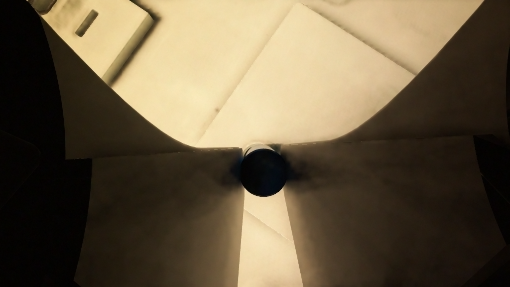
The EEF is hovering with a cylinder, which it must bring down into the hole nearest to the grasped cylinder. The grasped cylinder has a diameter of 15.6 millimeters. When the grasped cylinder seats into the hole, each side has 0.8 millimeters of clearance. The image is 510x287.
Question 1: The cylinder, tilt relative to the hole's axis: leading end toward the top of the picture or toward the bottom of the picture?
up
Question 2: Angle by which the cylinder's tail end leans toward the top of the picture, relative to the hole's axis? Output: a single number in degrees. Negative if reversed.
-5.7
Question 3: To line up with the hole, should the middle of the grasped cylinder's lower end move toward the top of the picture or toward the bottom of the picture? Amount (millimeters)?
0 mm
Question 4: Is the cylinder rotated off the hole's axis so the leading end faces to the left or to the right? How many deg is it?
1.2° left
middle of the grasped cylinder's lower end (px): (260, 159)
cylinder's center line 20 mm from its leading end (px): (261, 163)
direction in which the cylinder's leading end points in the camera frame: [0.00, -0.03, 1.00]
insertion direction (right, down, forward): [0.03, 0.07, 1.00]
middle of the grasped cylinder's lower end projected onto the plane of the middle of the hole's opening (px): (260, 160)
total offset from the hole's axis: 2 mm
